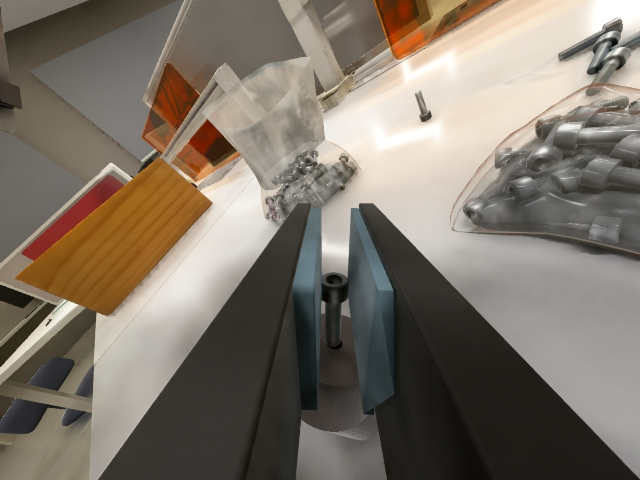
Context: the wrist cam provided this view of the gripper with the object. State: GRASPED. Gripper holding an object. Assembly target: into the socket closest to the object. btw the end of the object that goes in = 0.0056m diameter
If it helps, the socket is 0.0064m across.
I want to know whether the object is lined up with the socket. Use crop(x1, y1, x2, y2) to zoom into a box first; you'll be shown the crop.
crop(250, 280, 380, 410)
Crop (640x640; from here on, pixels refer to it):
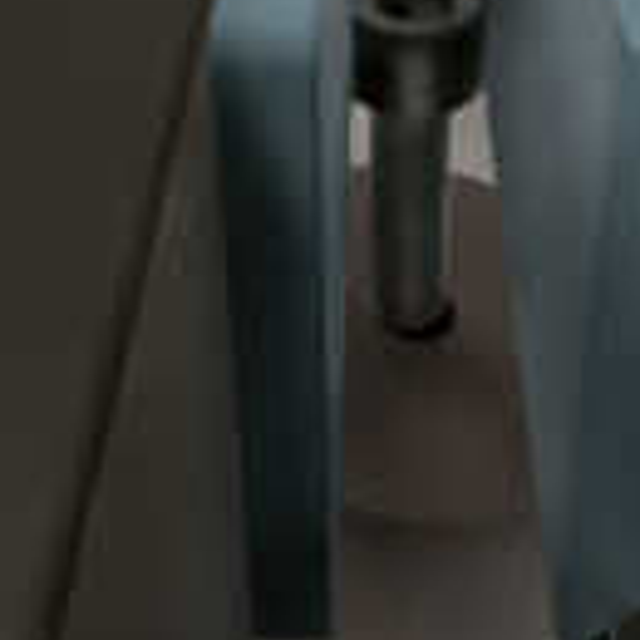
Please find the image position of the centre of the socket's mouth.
[414, 309]
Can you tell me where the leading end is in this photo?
[406, 301]
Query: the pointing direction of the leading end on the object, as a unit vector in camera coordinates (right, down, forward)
[0.01, 0.92, 0.39]
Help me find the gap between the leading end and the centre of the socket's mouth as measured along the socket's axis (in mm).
2.6
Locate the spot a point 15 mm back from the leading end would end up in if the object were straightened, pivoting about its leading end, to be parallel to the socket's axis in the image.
[428, 127]
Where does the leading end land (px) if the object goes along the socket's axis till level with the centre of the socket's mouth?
[403, 329]
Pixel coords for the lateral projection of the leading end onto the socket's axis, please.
[417, 281]
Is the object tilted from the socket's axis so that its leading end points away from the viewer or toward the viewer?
away
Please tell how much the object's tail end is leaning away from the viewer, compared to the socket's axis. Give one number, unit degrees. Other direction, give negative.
-5
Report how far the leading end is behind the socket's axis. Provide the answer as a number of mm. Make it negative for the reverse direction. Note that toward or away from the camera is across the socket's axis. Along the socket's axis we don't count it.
-2.2
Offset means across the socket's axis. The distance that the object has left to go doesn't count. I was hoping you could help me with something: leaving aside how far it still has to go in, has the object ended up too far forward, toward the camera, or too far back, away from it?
forward
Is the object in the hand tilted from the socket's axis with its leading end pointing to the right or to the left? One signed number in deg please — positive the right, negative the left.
4
